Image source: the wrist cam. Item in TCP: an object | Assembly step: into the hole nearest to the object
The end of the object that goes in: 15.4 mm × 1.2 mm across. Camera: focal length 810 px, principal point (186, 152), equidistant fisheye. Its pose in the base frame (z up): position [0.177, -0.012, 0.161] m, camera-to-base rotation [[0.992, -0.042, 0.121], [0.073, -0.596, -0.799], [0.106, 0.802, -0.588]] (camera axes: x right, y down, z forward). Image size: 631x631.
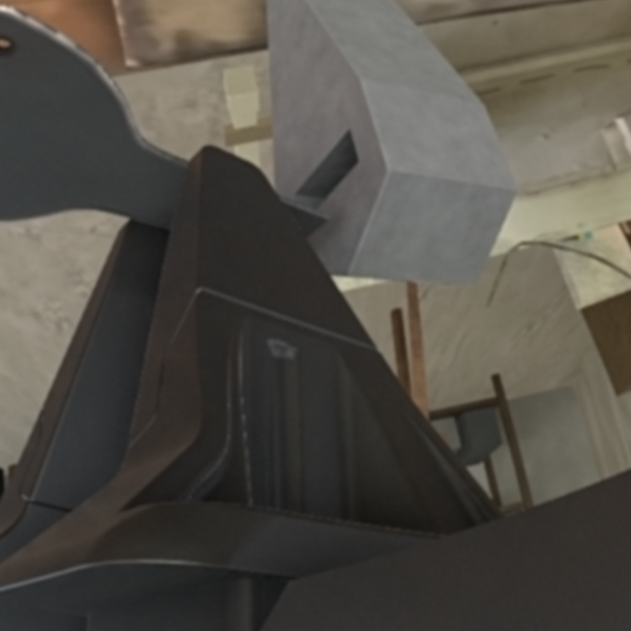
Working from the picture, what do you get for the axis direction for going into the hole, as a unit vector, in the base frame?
[0.95, -0.30, 0.00]
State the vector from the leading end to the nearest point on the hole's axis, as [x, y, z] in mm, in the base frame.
[0.8, 2.6, -11.3]
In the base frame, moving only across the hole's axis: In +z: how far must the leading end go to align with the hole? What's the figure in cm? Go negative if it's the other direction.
-1.13
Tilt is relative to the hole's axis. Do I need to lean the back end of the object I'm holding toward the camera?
No.
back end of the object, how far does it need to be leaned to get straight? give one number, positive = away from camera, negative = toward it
+4°
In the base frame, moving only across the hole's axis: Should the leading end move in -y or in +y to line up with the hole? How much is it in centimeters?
+y, 0.26 cm
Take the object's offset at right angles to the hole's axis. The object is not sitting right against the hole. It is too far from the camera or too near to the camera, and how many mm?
Too near to the camera, by 4.5 mm.
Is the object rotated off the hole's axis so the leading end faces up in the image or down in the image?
down
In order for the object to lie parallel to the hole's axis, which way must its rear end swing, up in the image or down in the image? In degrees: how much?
down, 9°
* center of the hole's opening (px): (324, 179)
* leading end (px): (305, 237)
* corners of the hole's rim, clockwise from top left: (349, 128), (359, 161), (300, 226), (294, 194)
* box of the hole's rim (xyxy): [294, 128, 359, 226]
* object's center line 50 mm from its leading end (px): (33, 151)
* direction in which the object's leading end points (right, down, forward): [0.87, 0.30, 0.40]
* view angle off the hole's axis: 59°
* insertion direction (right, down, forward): [0.92, 0.14, 0.36]
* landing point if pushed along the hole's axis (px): (329, 240)
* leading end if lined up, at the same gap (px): (300, 175)
